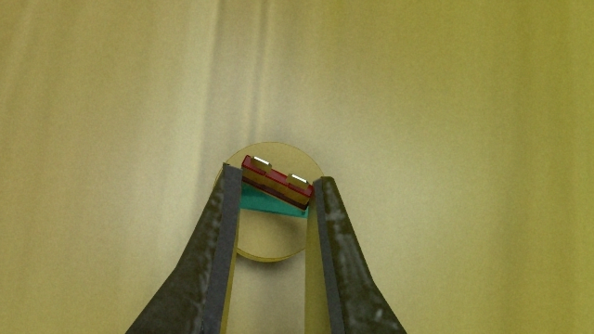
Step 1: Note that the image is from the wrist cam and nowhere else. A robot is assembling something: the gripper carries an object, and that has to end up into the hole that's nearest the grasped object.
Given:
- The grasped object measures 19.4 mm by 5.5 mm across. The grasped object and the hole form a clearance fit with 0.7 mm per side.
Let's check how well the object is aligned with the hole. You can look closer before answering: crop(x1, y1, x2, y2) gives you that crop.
crop(190, 130, 320, 260)
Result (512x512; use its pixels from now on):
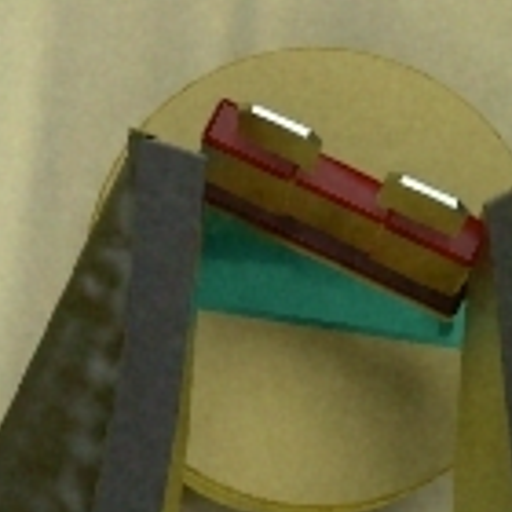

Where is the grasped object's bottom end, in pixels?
(333, 222)

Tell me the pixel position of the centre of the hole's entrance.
(320, 272)

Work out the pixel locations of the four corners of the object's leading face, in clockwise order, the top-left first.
(216, 121), (486, 249), (451, 325), (179, 195)

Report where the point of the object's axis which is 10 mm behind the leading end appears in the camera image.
(344, 190)

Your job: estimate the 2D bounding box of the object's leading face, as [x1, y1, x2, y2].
[179, 121, 486, 325]

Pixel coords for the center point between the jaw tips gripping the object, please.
(339, 156)

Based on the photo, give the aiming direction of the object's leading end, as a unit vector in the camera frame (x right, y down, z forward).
[-0.10, 0.23, 0.97]

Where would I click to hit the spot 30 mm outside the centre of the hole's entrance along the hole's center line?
(350, 202)

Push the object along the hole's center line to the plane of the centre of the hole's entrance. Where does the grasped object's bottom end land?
(313, 272)

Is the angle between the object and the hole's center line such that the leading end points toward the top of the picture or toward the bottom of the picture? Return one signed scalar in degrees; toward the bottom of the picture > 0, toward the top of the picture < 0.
+2

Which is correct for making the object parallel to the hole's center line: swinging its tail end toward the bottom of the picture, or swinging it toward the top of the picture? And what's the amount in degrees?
2° down

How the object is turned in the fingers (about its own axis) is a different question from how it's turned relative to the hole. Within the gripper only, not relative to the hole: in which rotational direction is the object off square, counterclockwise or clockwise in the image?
Clockwise

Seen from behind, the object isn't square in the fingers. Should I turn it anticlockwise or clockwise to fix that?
anticlockwise

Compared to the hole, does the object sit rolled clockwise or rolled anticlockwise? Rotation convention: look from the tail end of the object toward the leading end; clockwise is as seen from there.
Clockwise

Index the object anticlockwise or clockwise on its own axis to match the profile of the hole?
Anticlockwise

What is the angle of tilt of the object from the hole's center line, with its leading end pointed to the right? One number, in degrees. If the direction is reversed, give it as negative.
0

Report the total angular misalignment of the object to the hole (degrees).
2
